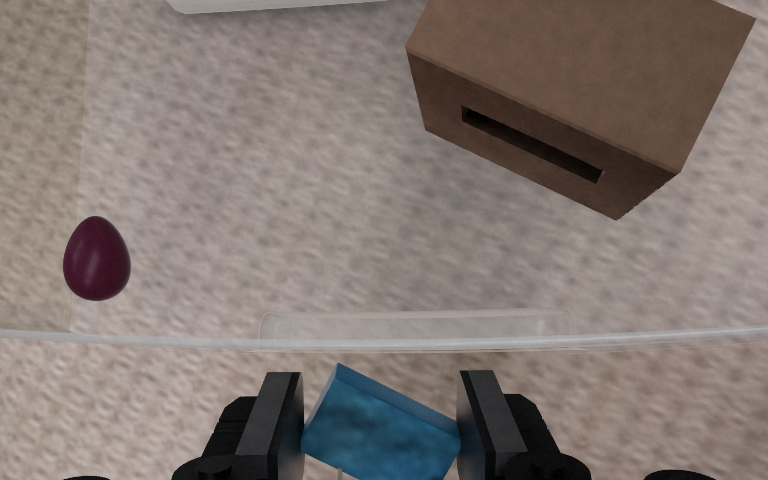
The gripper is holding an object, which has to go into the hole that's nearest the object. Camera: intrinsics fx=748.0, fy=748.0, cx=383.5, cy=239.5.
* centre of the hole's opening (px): (530, 145)
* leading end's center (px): (400, 400)
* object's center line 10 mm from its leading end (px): (377, 441)
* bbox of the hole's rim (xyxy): [461, 104, 606, 183]
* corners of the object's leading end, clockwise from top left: (337, 361), (460, 421), (465, 441), (335, 377)
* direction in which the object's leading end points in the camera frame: [0.46, -0.87, -0.16]
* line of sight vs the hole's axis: 75.6°
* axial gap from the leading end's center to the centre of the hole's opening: 58 mm
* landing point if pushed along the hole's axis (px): (529, 145)
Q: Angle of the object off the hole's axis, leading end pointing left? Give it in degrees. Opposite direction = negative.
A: -2.0
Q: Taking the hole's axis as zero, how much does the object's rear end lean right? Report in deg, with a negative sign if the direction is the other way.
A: -2.0
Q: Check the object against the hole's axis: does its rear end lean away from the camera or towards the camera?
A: away
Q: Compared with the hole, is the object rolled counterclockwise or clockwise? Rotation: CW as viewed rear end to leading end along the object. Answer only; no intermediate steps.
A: clockwise
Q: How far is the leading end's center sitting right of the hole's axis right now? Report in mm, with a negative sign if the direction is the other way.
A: 0
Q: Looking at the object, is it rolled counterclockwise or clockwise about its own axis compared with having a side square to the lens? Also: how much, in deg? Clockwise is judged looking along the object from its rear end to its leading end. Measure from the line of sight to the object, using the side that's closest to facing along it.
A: 12.0° clockwise
